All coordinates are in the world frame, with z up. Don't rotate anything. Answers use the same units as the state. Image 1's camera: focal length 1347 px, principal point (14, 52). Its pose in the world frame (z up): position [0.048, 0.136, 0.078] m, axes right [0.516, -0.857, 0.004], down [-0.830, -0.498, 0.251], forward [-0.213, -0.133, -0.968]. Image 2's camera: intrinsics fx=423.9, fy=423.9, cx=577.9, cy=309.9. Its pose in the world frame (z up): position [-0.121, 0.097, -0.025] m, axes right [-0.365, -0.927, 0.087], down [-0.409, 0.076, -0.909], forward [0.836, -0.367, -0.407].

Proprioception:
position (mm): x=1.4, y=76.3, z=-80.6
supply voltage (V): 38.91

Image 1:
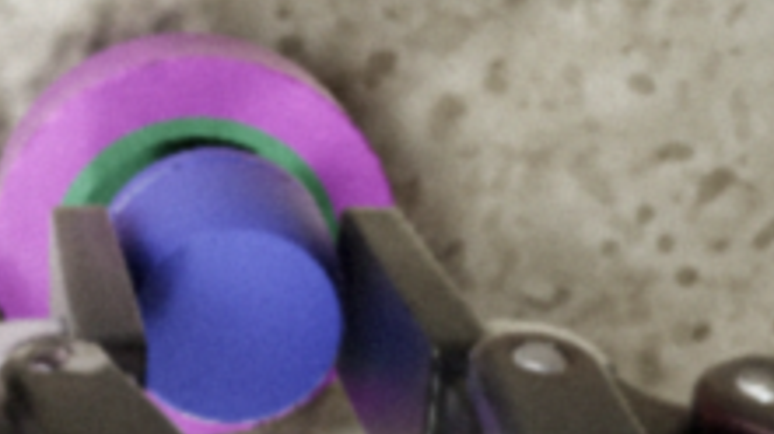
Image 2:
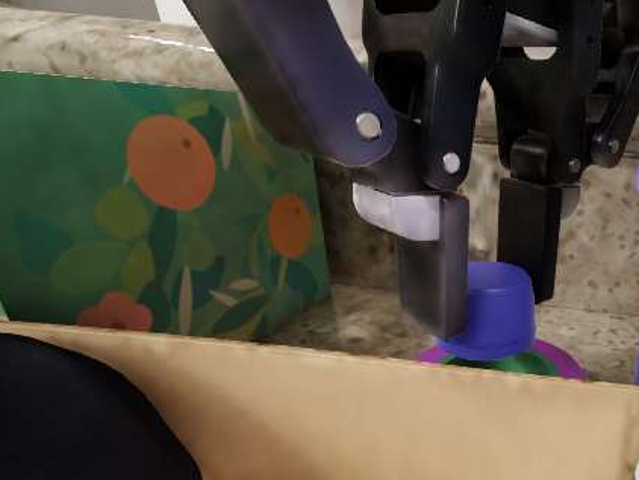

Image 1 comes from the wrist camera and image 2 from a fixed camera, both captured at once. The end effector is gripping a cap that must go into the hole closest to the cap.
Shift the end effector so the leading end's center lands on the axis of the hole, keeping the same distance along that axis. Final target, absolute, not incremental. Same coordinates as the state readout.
x=-3.0, y=74.2, z=-80.6
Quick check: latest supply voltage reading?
38.91 V
